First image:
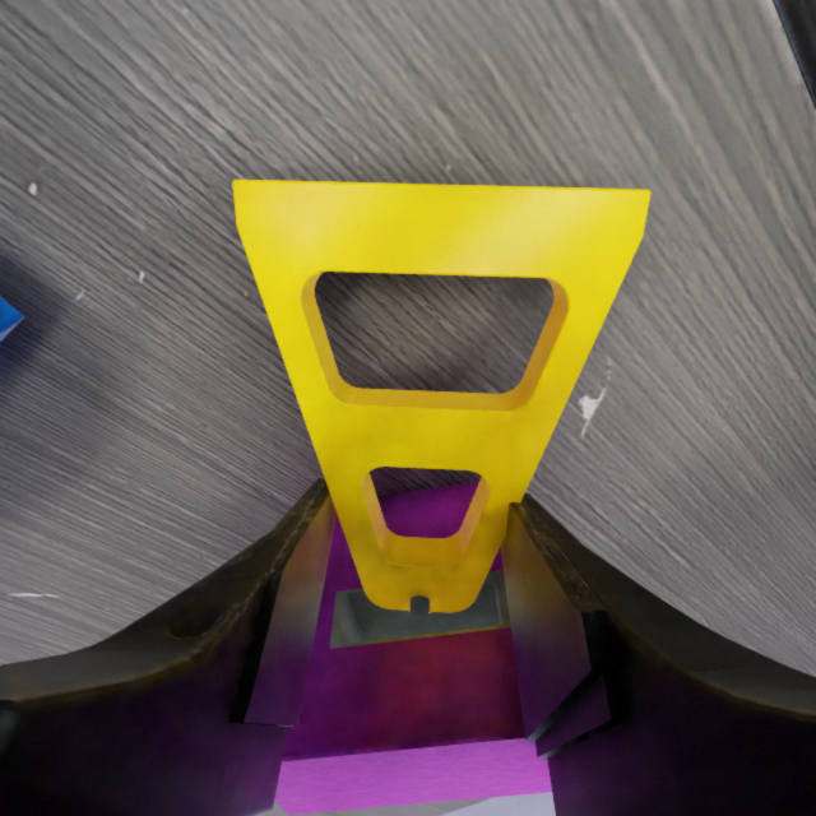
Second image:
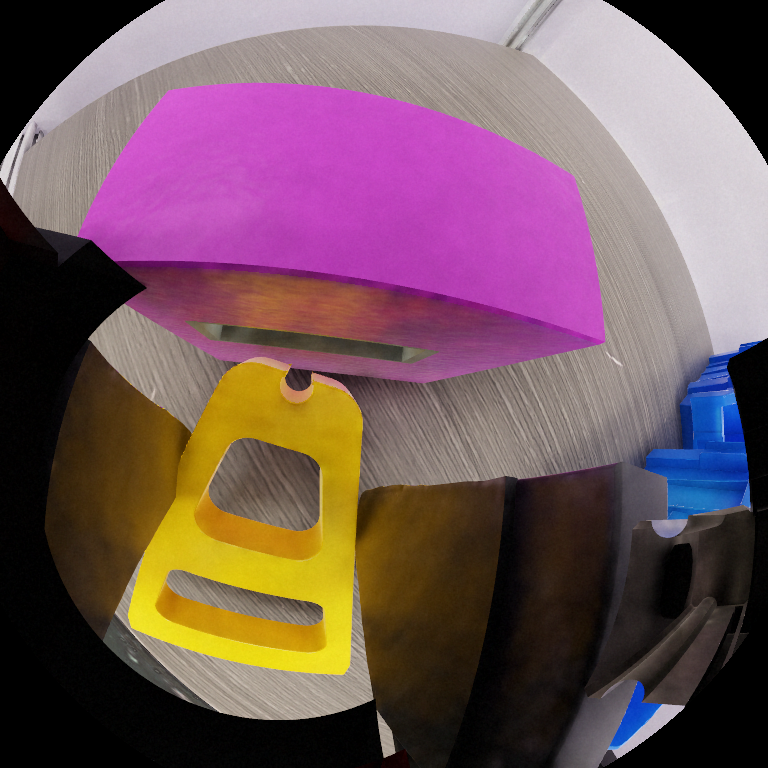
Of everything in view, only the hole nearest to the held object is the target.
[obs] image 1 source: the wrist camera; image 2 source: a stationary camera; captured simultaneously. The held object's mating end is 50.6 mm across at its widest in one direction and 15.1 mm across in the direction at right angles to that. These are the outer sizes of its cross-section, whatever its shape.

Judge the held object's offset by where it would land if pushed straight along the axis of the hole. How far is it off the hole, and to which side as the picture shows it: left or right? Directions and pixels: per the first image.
1 mm to the right
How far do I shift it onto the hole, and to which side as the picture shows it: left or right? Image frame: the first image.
1 mm to the left
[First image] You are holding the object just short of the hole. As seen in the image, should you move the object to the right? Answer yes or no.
No
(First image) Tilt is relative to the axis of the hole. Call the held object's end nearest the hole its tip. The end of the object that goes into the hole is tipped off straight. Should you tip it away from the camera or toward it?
away
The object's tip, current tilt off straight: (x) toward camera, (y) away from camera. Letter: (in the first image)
x
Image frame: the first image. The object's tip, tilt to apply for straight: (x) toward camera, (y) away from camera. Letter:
y
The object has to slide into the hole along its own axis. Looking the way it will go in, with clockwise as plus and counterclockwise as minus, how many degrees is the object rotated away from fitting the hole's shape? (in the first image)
+3°
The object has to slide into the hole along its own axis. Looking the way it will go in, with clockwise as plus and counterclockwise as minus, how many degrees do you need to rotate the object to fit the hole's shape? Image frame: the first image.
-3°
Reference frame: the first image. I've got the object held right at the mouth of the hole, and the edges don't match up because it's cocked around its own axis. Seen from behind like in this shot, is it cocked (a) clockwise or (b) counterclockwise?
a
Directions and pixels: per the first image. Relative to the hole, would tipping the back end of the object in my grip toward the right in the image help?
No
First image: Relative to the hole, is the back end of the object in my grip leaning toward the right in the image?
Yes
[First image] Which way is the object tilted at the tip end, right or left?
Left
